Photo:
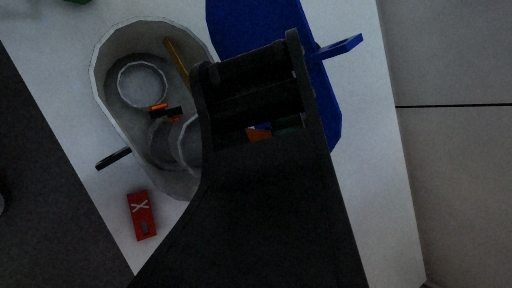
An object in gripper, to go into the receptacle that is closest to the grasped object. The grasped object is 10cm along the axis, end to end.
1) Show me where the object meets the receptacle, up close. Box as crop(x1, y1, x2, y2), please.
crop(100, 90, 240, 230)
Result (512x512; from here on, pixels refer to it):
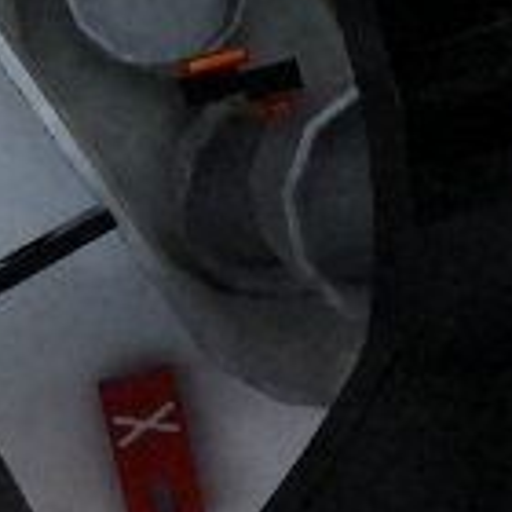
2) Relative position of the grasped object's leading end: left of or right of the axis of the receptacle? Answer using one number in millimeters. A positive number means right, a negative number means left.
+1
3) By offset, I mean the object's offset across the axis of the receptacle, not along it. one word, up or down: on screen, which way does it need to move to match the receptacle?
down
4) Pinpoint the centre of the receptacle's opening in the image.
(288, 199)
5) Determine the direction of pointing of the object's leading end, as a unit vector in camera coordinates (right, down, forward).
[-0.45, -0.09, 0.89]
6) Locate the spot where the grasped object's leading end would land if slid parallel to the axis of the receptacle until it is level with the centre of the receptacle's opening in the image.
(292, 160)
